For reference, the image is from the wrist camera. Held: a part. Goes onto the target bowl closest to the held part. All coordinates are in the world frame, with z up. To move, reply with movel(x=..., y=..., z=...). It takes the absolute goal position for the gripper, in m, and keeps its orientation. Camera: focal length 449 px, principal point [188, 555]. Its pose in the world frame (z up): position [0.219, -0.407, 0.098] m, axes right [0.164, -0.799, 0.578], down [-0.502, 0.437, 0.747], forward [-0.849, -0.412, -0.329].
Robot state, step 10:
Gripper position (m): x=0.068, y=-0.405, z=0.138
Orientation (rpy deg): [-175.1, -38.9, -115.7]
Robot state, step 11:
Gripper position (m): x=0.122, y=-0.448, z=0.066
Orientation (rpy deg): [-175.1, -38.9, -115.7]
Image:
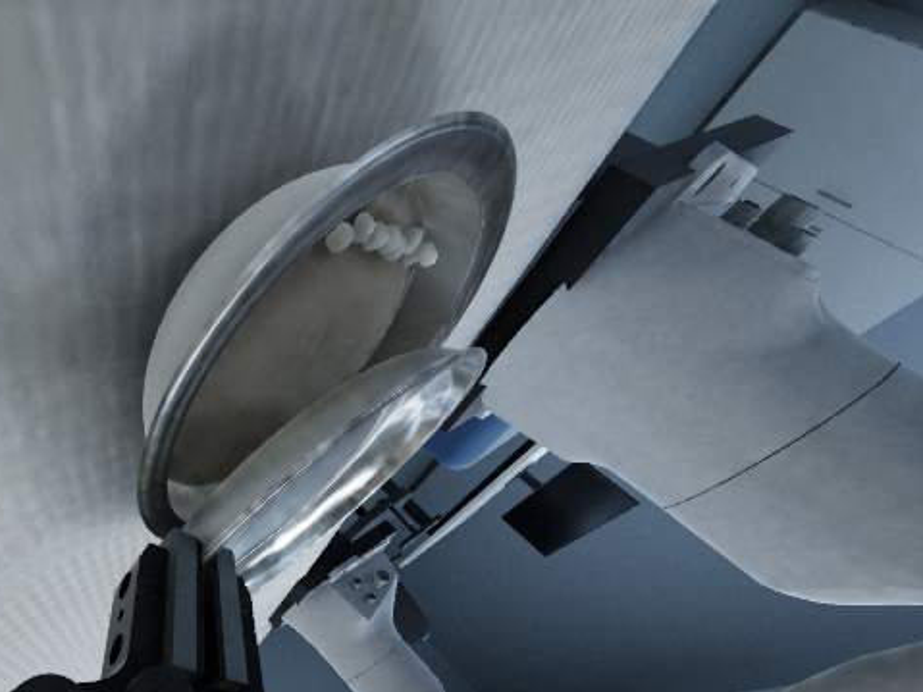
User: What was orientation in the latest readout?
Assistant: [-175.1, -38.9, -115.7]
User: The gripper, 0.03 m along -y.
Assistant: movel(x=0.122, y=-0.478, z=0.066)
